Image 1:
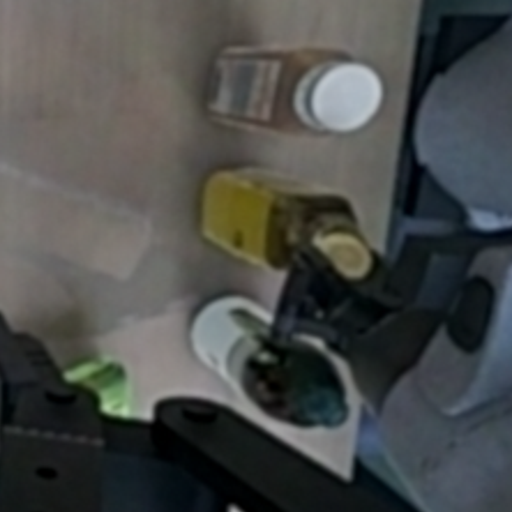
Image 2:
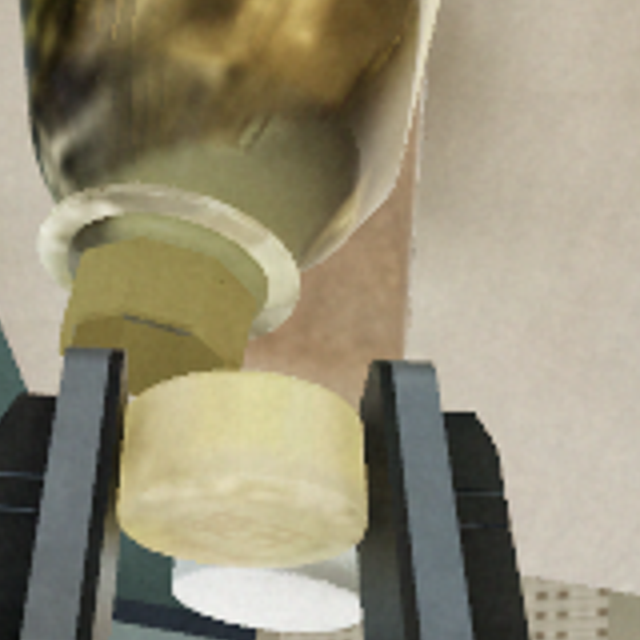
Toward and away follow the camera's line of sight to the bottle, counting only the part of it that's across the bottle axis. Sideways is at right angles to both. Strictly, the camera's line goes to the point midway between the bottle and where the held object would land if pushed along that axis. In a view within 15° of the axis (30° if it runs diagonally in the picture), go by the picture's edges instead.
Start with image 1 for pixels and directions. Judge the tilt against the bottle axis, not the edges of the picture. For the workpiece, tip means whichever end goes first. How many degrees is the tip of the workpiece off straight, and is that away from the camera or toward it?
8°, away from the camera
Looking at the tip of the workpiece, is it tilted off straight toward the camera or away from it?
Away
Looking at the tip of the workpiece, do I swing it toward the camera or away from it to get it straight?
Toward
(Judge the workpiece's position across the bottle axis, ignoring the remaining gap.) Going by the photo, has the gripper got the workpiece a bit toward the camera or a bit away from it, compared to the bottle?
A bit toward the camera, 12.3 mm.
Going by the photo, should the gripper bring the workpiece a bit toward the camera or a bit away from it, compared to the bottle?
A bit away from the camera, 12.3 mm.
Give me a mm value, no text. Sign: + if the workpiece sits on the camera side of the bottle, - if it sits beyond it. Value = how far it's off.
12.3
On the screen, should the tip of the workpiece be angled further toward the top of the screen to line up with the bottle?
No
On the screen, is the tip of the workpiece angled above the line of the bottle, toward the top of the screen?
Yes
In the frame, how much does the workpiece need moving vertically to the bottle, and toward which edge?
5.8 mm, toward the top edge
